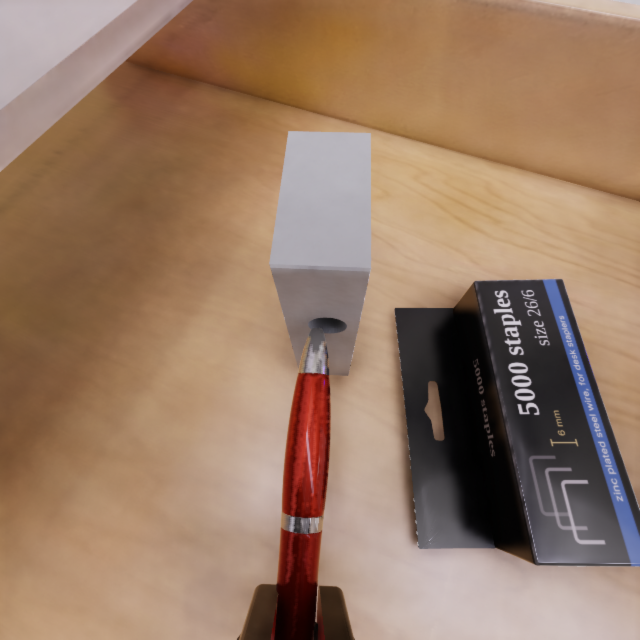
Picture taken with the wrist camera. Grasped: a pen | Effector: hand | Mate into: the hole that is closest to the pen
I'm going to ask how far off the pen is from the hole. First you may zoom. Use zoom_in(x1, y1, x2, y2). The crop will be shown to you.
zoom_in(220, 280, 430, 490)
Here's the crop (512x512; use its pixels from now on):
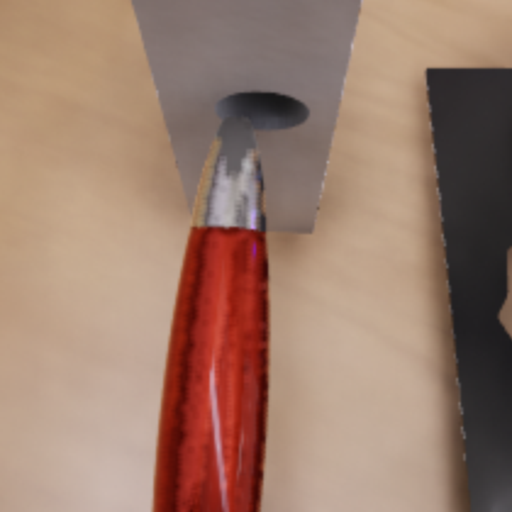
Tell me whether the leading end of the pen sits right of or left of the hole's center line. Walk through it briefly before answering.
Leading end at (237, 119), hole at (262, 112)
Gap along the axis ≈ 2.7 mm
Pushed straight in, it lands at (238, 100)
Its miss has a component of 24.4 px left
Scale that way ≈ 7.37 px/mm
Offset = 24.4 / 7.37 = 3.3 mm
Answer: left
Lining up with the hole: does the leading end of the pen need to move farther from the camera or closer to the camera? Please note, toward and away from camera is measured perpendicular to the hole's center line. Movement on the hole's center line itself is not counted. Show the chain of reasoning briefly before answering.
Leading end at (237, 119), hole at (262, 112)
Gap along the axis ≈ 2.7 mm
Pushed straight in, it lands at (238, 100)
Its miss has a component of 10.1 px closer to the camera
Scale that way ≈ 2.97 px/mm
Offset = 10.1 / 2.97 = 3.4 mm
Answer: farther
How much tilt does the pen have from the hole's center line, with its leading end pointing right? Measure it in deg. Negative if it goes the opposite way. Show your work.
Leading end at (237, 119)
30 mm back along its center line: (218, 355)
If it were straight, that would be at (220, 354)
The difference has a component of 2.5 px left
At about 8.36 px/mm, that's 2.5 / 8.36 = 0.3 mm
Its back end leans asin(0.3 / 30) = 1° that way, so its leading end points right
Answer: +1
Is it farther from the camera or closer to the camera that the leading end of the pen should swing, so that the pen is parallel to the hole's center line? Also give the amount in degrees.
farther, 7°
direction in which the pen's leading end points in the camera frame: [0.07, -0.95, 0.30]
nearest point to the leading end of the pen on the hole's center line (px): (261, 130)
